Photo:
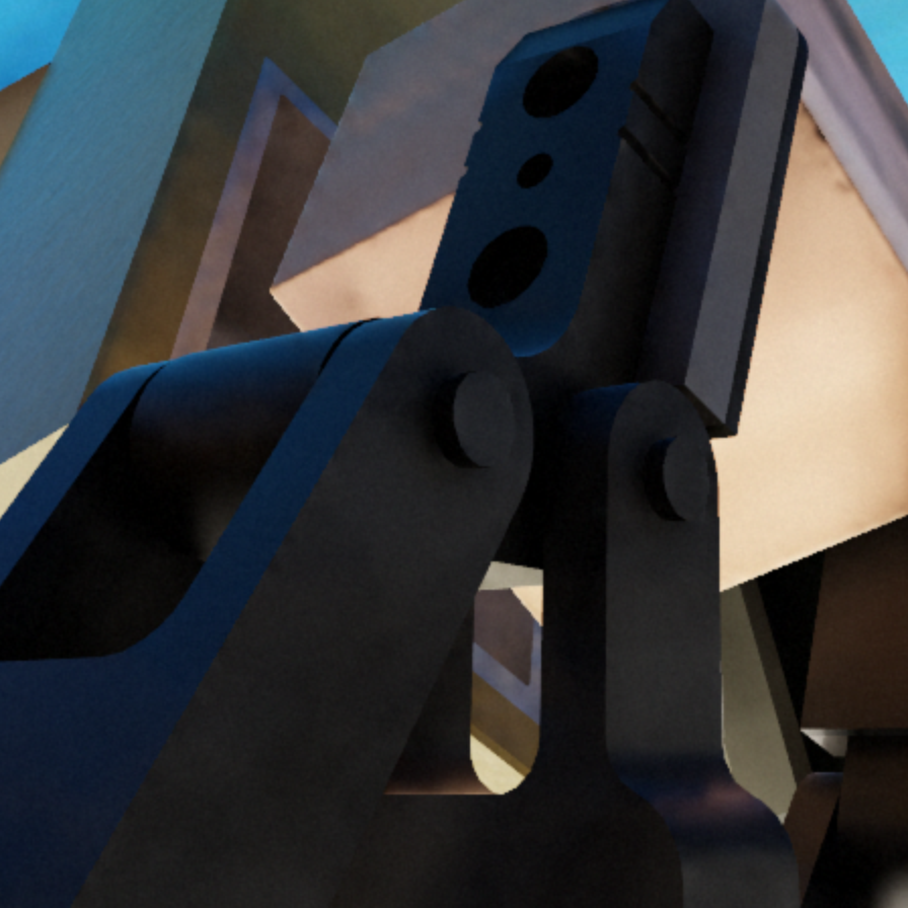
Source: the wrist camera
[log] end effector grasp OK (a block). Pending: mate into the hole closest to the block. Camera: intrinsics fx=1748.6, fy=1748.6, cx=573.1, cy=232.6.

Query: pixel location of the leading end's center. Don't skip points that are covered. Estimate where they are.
[458, 338]

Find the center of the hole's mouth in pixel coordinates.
[400, 378]

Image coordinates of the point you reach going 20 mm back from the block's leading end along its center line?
[623, 257]

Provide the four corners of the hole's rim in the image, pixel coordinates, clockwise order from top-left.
[281, 92], [551, 359], [529, 688], [189, 405]

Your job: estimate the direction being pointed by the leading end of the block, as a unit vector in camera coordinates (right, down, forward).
[-0.84, 0.42, 0.33]

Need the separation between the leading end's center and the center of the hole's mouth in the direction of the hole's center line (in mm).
12.7

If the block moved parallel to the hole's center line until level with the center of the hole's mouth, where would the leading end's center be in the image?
[366, 388]

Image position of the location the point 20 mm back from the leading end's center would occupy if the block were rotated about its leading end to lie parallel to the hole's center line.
[614, 252]

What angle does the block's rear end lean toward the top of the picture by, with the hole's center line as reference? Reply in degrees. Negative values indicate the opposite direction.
-2

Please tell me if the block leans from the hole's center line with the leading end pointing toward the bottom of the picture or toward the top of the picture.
Up

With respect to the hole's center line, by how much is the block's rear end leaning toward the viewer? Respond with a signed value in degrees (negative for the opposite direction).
-5

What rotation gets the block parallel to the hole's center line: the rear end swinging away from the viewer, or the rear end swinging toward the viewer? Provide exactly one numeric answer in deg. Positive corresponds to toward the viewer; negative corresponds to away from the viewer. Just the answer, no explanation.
5

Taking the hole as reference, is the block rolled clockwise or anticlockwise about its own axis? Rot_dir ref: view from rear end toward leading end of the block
Clockwise

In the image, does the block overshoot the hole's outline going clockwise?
Yes.

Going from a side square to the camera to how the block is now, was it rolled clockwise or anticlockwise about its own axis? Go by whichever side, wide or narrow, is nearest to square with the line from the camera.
Anticlockwise

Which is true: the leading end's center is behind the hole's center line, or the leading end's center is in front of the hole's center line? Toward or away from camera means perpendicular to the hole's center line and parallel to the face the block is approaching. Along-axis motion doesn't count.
In front

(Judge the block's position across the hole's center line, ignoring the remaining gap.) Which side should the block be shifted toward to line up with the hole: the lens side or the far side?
the far side
